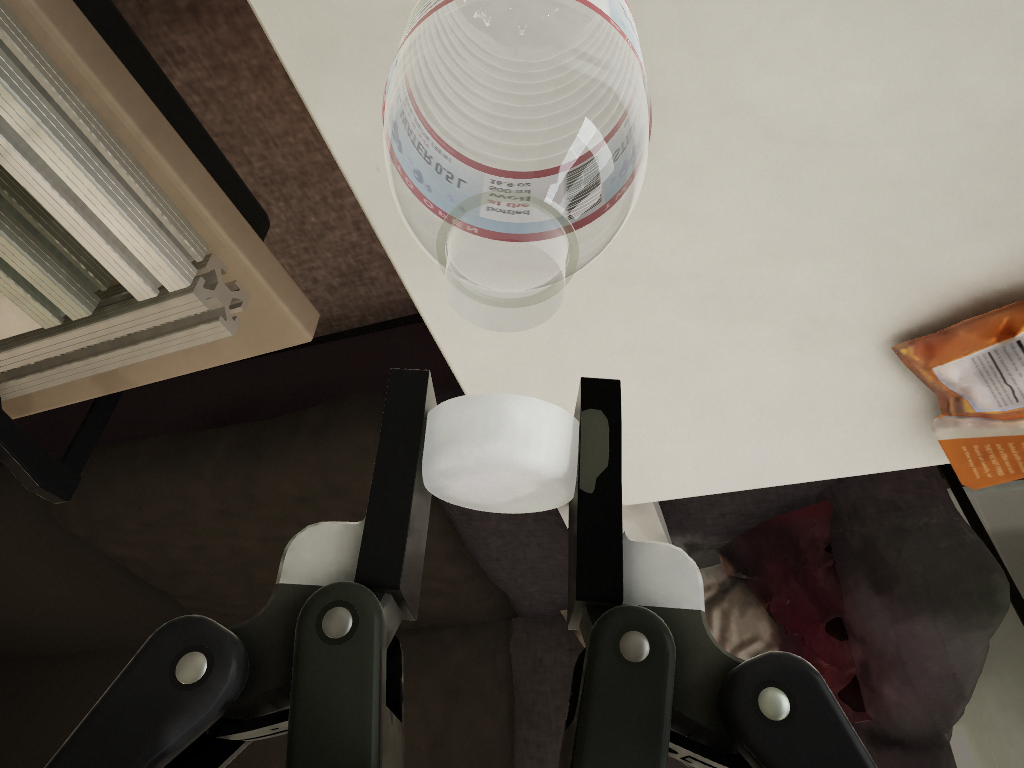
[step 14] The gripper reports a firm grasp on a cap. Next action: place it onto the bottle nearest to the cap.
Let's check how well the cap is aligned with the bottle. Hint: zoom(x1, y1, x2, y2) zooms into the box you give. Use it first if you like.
zoom(380, 230, 730, 580)
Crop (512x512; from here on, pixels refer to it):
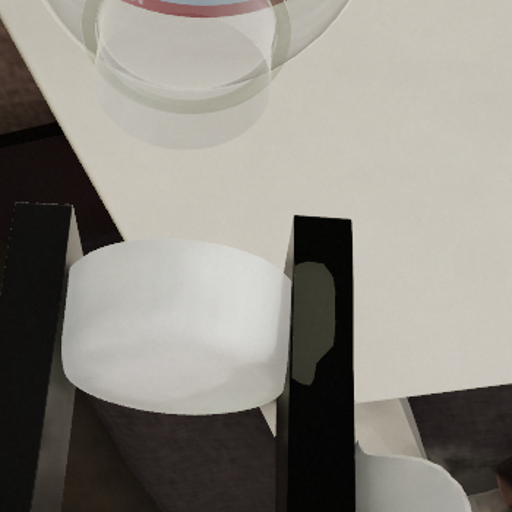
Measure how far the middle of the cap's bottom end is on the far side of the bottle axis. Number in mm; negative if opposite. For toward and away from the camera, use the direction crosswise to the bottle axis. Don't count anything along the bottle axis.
+14.0
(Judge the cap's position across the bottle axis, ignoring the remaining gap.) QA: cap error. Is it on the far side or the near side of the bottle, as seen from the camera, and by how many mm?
Far side, 14.0 mm
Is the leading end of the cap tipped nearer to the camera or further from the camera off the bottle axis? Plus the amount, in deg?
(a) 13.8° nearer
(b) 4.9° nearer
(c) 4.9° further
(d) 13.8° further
a
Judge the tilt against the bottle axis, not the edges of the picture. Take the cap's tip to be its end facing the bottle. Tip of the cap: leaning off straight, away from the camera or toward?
Toward
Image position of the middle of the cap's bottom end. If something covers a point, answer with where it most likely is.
(181, 290)
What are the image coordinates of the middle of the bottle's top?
(182, 85)
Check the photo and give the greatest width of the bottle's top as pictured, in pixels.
179
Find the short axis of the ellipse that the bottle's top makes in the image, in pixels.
137
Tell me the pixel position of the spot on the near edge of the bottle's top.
(187, 11)
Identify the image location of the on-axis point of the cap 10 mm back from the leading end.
(175, 368)
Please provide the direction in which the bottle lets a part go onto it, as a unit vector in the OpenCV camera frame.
[0.05, -0.74, 0.67]
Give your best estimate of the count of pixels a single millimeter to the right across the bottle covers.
8.0
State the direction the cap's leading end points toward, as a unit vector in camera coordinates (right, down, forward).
[0.07, -0.88, 0.47]
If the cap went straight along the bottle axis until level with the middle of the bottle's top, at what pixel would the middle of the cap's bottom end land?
(189, 165)
